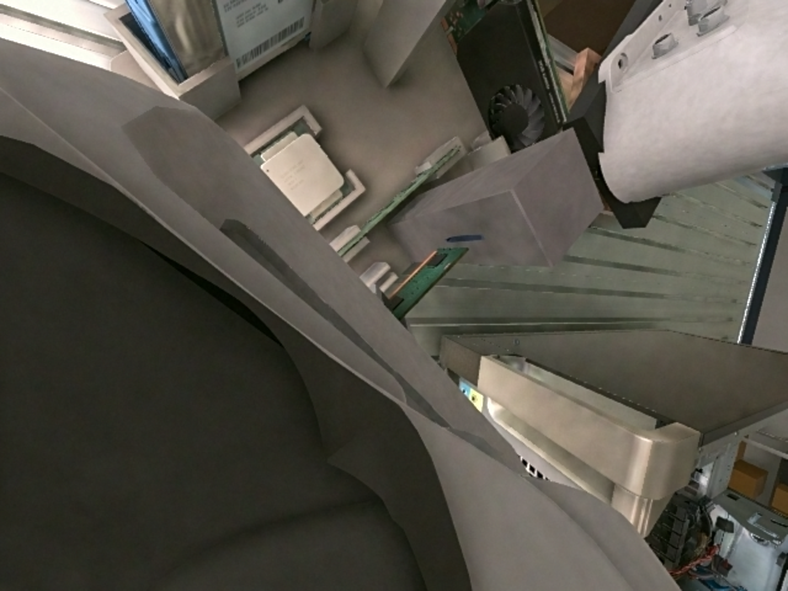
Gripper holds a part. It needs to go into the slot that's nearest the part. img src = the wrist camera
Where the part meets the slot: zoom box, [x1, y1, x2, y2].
[390, 220, 520, 350]
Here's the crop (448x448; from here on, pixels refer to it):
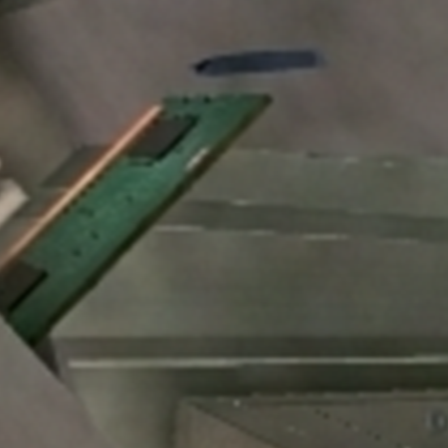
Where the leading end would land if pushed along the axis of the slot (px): (232, 79)
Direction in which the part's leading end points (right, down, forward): [0.69, -0.70, 0.18]
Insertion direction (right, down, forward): [0.69, -0.69, 0.20]
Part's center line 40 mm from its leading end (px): (53, 261)
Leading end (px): (214, 97)
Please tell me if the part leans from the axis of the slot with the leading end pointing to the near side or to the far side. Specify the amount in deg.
Near side, 1°
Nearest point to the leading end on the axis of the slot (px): (230, 82)
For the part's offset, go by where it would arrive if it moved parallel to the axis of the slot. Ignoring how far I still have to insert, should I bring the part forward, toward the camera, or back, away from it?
I should bring it forward.
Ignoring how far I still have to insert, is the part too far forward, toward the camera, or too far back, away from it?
It's too far back.
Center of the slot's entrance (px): (249, 62)
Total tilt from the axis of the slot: 1°
